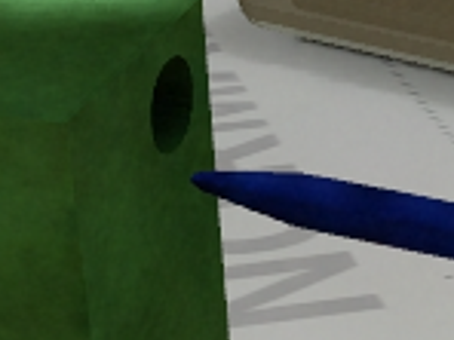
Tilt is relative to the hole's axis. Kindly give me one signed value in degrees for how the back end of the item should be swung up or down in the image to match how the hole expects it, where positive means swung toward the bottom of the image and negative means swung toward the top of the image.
-3°

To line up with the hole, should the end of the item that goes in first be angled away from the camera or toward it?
away

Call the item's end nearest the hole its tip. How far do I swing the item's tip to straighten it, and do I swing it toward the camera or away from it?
10°, away from the camera

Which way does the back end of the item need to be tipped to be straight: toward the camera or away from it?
The back end needs to be tipped toward the camera.

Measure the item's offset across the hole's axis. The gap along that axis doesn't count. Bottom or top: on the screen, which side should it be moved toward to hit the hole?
top
